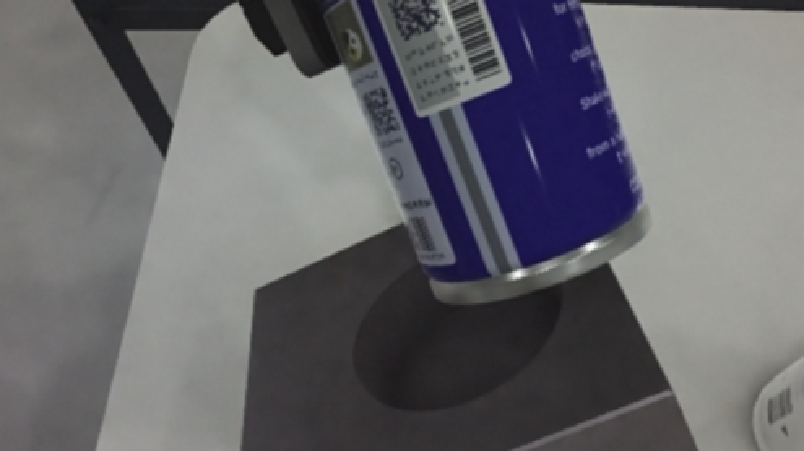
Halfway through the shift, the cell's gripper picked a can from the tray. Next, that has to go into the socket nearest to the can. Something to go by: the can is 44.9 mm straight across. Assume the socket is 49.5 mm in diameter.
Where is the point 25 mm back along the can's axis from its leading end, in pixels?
(497, 137)
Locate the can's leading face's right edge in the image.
(648, 216)
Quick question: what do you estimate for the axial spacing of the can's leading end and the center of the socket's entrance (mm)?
13.0
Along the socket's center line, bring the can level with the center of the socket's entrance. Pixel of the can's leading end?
(562, 301)
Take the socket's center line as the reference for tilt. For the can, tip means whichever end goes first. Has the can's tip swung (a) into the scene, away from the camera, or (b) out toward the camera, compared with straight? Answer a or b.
b
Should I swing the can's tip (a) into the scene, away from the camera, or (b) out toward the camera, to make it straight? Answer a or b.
a
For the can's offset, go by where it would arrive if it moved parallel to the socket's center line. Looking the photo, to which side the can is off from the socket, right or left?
Right
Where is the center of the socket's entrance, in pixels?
(453, 318)
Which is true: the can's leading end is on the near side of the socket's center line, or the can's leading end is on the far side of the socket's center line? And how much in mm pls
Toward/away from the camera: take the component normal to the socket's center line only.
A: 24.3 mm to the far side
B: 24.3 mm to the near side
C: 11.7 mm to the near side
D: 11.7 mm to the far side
C
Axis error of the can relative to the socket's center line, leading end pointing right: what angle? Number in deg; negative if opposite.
-8
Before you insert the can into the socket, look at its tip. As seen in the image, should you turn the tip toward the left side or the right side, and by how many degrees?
The right side, 8 degrees
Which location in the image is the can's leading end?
(541, 257)
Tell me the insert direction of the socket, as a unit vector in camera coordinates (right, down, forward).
[0.44, 0.72, 0.54]
